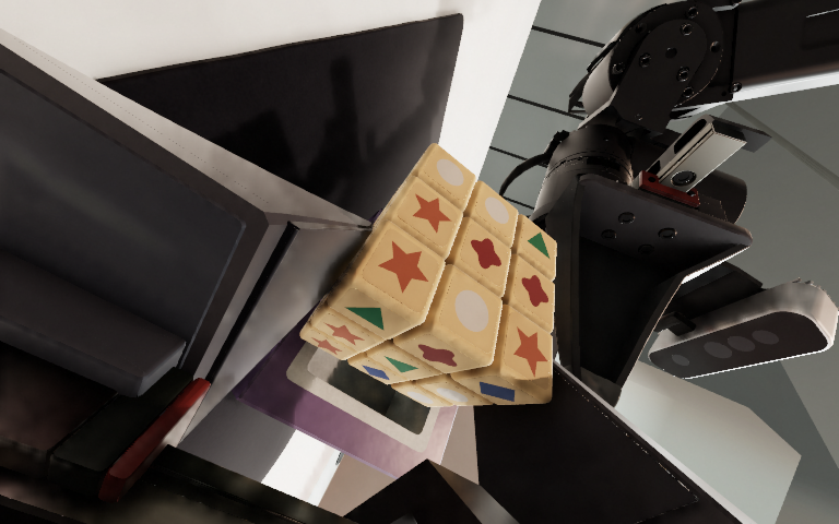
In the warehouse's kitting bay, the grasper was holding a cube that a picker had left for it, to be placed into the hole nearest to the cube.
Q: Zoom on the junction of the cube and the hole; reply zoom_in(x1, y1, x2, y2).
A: zoom_in(90, 90, 520, 520)
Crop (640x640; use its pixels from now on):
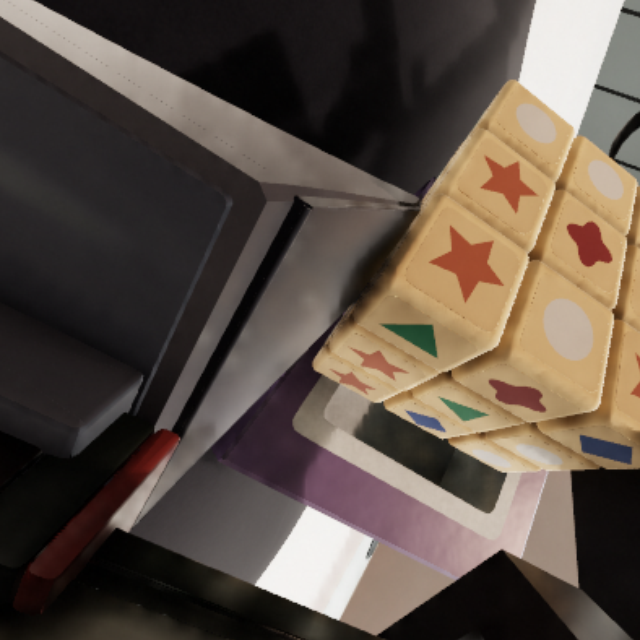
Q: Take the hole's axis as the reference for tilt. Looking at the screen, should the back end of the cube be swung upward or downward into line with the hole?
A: downward
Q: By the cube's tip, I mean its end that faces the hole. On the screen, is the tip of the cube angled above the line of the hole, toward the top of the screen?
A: No
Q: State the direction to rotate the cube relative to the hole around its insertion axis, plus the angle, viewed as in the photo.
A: clockwise, 1.6°
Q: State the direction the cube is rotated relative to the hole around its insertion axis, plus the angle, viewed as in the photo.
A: counterclockwise, 1.6°
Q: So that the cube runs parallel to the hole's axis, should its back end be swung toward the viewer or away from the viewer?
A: away
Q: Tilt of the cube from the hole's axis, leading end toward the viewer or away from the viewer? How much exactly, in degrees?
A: 3.6° away
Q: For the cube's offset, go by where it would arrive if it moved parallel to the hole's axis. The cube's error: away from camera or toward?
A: Toward the camera.
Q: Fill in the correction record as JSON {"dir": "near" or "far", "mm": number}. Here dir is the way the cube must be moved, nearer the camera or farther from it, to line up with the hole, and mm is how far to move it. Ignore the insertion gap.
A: {"dir": "far", "mm": 5}
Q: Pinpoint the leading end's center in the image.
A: (454,329)
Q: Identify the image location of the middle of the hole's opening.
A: (460,372)
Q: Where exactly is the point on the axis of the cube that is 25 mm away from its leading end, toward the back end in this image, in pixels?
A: (498,301)
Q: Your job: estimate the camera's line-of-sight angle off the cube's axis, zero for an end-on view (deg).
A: 30.2
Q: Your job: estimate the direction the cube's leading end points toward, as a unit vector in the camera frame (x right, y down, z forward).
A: [-0.50, 0.41, 0.76]
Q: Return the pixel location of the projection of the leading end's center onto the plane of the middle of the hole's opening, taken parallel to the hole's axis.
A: (441,333)
